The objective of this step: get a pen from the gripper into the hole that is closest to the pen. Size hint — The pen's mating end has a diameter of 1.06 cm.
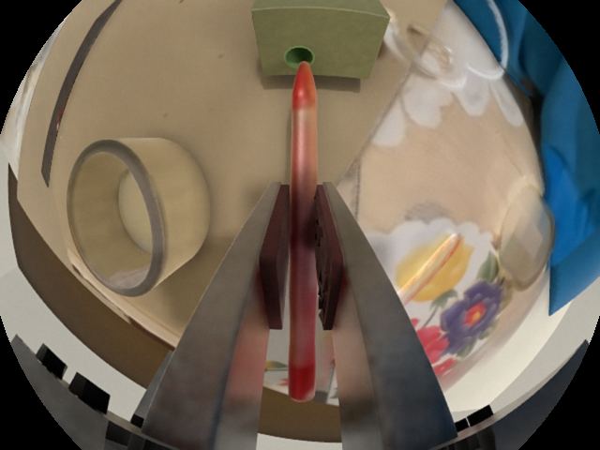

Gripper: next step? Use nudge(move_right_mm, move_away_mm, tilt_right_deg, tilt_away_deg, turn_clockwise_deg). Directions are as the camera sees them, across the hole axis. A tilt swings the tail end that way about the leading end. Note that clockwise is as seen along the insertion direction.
nudge(-2.4, 1.8, 0, -8, 0)
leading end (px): (304, 64)
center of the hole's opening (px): (299, 57)
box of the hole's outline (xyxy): [285, 47, 312, 67]
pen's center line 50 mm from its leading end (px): (304, 162)
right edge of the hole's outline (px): (313, 57)
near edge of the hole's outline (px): (299, 47)
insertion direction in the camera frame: [0.01, -0.99, 0.17]
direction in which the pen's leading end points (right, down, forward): [0.01, -1.00, 0.02]
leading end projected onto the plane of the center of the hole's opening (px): (304, 55)
